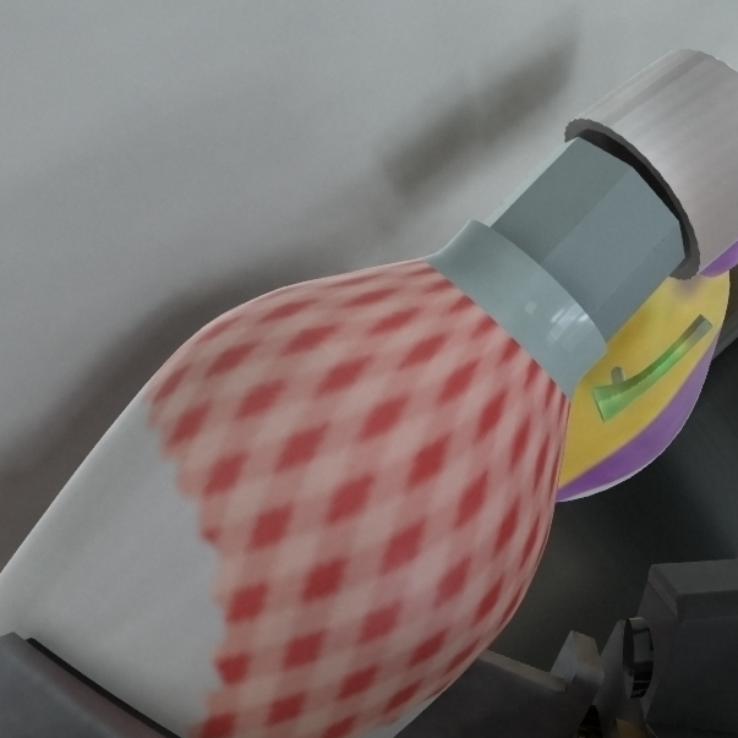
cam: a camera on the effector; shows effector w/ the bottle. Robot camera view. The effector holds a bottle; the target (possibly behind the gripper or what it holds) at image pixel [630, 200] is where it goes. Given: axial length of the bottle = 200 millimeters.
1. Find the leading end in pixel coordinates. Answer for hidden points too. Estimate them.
(621, 199)
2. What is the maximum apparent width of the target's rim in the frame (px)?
172
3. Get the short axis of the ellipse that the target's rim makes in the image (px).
62
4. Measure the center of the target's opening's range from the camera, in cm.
10.2 cm
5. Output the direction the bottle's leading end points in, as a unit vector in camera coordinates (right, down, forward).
[0.69, -0.71, -0.14]
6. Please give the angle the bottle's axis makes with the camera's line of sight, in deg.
70
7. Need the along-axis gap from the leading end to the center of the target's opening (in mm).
2.5
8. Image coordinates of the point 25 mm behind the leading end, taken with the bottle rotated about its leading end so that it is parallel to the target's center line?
(491, 300)
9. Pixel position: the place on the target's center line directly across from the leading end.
(618, 209)
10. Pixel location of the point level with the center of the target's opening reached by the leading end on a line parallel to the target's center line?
(633, 190)
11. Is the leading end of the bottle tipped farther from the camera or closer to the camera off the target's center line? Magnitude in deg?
1° closer
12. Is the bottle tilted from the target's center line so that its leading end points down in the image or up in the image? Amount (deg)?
8° up
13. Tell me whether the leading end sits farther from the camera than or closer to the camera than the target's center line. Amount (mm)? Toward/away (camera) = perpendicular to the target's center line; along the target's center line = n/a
3.6 mm closer
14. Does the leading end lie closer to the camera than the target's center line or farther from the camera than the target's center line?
closer
